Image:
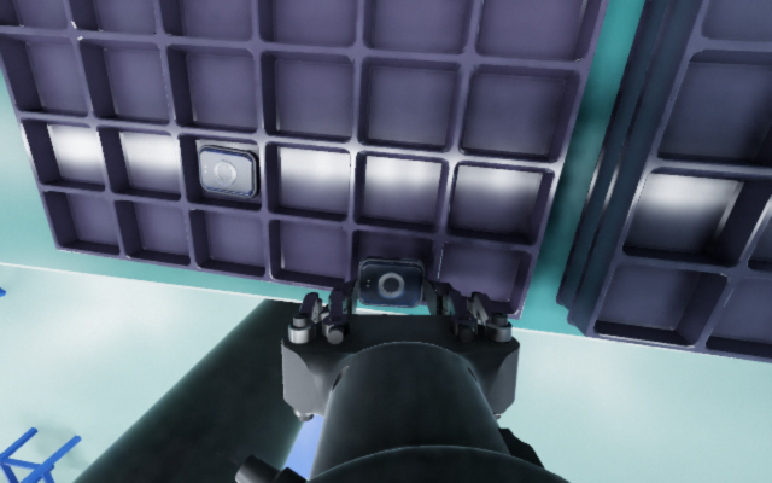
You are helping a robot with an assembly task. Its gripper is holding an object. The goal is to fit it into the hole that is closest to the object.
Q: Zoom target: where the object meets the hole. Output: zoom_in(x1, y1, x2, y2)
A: zoom_in(330, 200, 490, 360)
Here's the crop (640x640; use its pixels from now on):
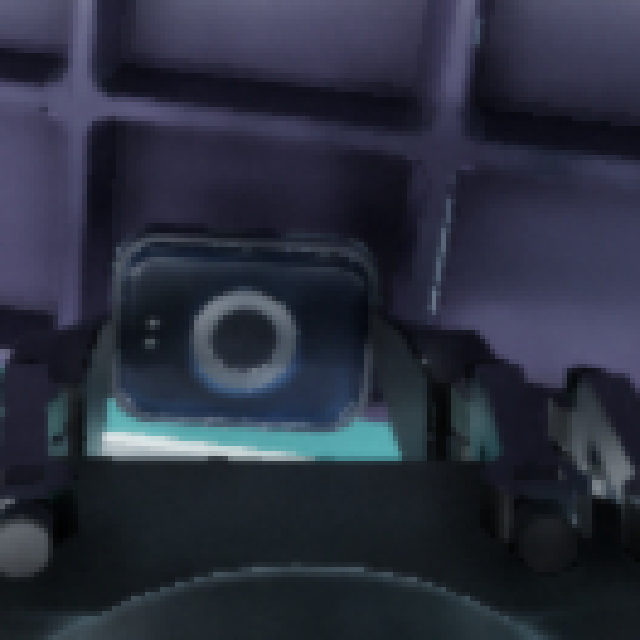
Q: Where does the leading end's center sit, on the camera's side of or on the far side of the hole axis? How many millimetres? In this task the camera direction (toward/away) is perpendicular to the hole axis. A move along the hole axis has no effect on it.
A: Far side, 6.9 mm
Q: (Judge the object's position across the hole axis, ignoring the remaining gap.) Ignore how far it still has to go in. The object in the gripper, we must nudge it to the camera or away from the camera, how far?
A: To the camera, 6.9 mm.
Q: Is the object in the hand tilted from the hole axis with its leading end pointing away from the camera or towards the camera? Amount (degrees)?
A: Away, 9°
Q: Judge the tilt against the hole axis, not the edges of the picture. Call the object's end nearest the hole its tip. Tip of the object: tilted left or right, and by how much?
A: Left by 8°
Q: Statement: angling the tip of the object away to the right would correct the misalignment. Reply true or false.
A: true
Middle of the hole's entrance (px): (243, 266)
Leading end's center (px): (242, 321)
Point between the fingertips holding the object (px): (243, 329)
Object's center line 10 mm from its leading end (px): (244, 339)
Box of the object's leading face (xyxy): [109, 220, 375, 417]
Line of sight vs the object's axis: 20°
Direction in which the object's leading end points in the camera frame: [-0.02, -0.22, 0.98]
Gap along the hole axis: 9.7 mm
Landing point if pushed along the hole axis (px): (248, 300)
